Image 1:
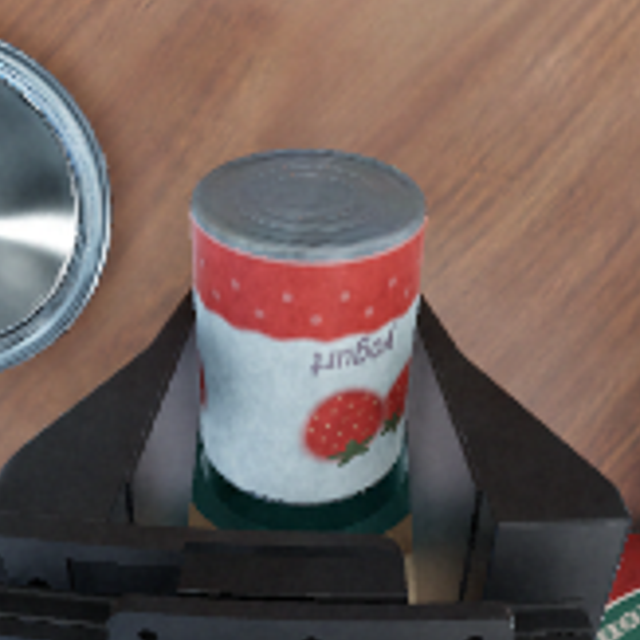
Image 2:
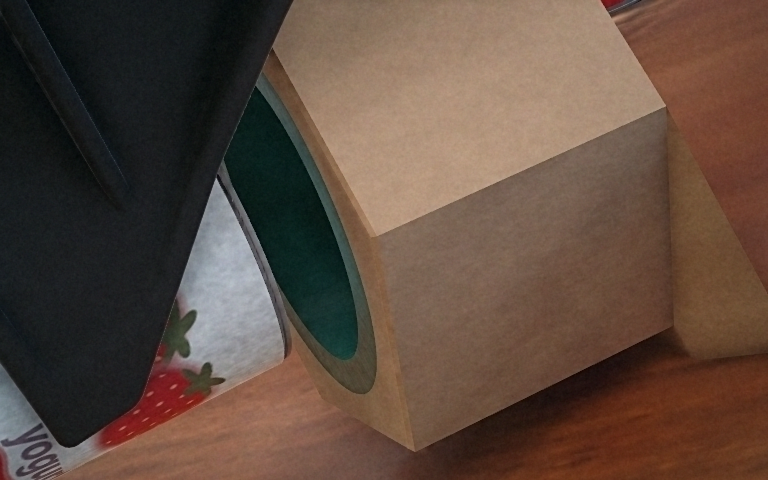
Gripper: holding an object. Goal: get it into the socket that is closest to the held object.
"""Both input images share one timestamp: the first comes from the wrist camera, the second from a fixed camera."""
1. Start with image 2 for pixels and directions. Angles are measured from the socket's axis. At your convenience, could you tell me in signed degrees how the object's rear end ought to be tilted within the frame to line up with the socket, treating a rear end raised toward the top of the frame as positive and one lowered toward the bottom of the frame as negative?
+2°

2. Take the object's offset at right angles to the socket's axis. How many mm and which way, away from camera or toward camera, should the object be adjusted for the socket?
2 mm away from the camera.

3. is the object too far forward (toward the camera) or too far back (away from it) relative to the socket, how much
too far forward, 2 mm

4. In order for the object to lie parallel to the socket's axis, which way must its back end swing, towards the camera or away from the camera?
Towards

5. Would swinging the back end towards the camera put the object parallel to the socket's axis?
Yes

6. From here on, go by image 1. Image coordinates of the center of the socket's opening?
(305, 453)

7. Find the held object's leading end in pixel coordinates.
(302, 435)

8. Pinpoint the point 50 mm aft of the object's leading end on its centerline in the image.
(307, 245)

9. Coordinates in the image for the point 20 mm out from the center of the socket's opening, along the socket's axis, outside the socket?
(305, 392)

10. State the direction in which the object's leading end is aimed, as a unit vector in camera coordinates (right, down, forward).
[-0.01, 0.89, 0.45]

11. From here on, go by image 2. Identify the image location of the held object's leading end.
(221, 220)

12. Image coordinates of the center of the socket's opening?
(280, 211)

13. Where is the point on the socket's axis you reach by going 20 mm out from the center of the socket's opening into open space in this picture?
(158, 265)

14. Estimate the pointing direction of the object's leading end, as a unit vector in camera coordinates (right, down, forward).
[0.87, -0.43, 0.23]

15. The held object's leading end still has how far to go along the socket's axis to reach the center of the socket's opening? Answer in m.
0.009 m

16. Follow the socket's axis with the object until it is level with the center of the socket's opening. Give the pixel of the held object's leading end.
(277, 196)

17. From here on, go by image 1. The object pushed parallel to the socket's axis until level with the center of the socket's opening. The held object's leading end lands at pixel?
(302, 463)

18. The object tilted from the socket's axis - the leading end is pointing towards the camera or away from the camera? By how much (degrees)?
Towards, 3 degrees

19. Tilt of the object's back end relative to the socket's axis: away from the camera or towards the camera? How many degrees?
Away, 3 degrees
